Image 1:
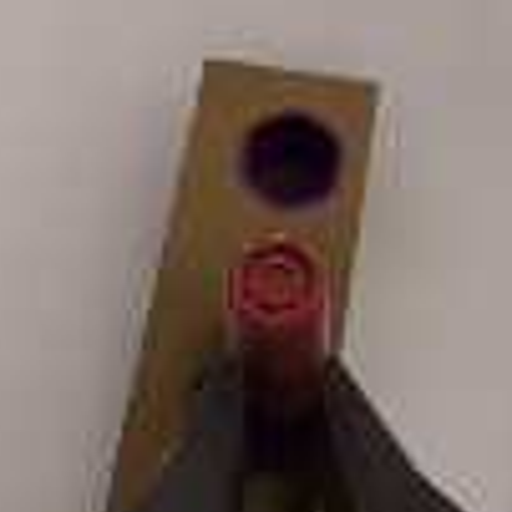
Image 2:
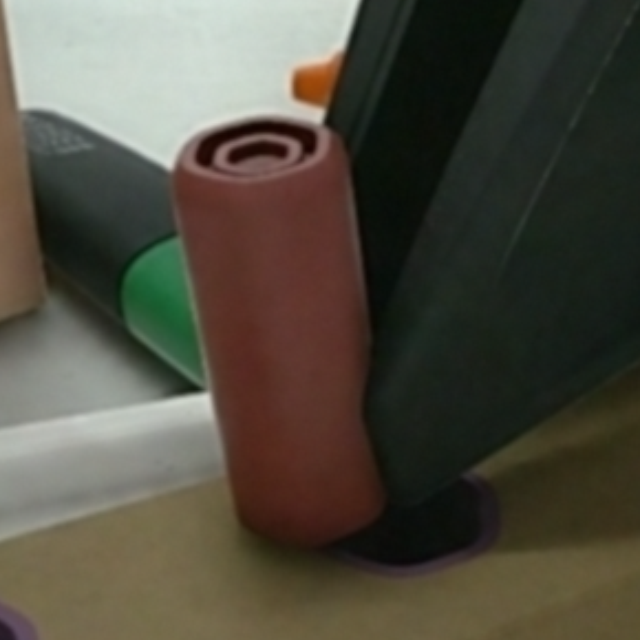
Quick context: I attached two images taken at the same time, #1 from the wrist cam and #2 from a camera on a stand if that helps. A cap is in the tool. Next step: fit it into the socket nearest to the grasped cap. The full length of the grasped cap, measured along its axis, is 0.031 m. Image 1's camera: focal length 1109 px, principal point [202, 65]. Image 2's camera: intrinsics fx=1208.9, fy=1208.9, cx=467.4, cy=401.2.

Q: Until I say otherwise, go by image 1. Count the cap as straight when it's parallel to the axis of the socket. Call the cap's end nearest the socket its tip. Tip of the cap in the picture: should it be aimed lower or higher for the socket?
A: higher
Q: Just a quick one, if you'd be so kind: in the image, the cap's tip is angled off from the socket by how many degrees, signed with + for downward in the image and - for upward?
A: +8°
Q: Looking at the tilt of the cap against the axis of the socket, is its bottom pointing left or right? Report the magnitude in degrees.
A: 0°
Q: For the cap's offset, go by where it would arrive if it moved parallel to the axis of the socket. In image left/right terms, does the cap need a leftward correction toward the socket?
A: Yes
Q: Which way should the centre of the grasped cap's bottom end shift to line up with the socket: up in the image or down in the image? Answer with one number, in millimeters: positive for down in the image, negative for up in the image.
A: 5
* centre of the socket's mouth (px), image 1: [244, 417]
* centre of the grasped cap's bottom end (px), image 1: [279, 375]
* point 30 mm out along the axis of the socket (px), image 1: [237, 367]
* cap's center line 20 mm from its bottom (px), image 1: [277, 316]
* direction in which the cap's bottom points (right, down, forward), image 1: [0.07, 0.58, 0.81]
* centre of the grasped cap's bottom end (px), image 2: [312, 495]
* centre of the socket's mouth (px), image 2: [400, 509]
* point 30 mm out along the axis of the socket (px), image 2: [410, 158]
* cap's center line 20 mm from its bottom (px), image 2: [278, 284]
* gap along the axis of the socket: 1 mm
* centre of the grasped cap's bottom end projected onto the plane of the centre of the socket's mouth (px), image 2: [312, 507]
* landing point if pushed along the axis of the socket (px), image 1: [279, 377]
